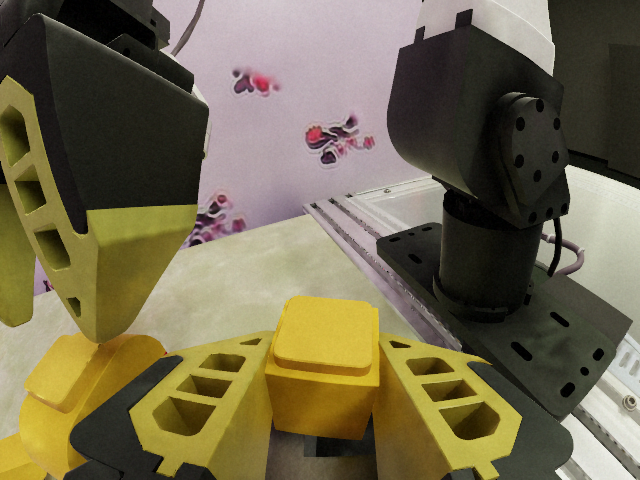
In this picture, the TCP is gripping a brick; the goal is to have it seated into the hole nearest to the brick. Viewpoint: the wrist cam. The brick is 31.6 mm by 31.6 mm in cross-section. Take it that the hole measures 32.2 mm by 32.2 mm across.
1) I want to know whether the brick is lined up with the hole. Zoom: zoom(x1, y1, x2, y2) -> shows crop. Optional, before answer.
zoom(220, 230, 470, 480)
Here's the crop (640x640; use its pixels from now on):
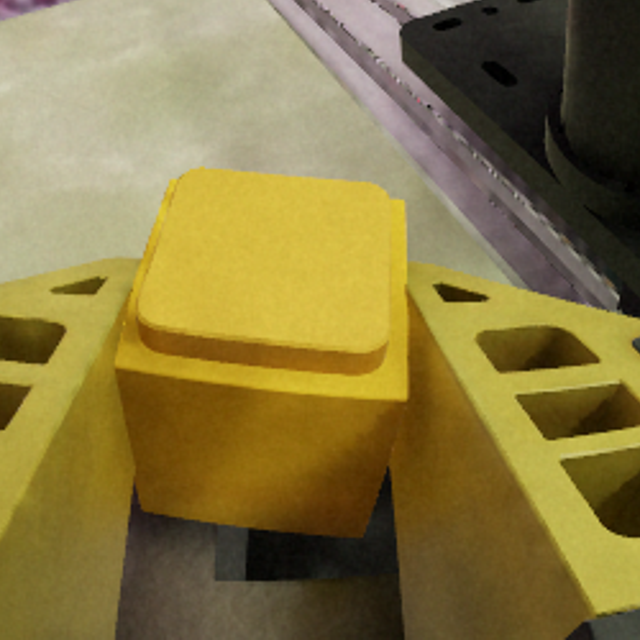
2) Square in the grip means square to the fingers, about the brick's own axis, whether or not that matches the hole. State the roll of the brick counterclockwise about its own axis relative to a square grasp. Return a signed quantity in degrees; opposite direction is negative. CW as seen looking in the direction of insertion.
-7
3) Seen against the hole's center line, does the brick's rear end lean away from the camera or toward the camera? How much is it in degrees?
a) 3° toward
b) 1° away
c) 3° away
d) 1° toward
a
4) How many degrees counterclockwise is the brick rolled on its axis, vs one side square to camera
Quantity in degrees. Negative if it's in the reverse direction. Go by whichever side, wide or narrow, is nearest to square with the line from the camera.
-5
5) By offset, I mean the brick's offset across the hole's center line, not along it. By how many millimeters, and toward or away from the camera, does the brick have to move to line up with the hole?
8.7 mm toward the camera.
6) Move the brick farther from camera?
No
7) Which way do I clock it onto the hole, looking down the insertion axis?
Counterclockwise
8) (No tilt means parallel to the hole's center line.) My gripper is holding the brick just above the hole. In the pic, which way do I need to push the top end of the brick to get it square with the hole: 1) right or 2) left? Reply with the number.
2
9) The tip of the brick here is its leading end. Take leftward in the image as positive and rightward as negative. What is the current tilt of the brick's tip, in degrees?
9°
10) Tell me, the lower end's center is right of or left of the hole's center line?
left
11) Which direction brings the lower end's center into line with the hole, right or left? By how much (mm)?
right, 7.5 mm
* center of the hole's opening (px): (327, 482)
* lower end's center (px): (265, 438)
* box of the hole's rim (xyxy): [213, 387, 447, 581]
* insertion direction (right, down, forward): [0.15, 0.88, 0.45]
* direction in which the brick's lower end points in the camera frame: [-0.01, 0.88, 0.48]
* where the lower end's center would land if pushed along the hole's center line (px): (268, 447)
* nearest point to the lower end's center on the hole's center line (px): (325, 473)
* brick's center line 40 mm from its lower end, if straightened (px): (215, 263)
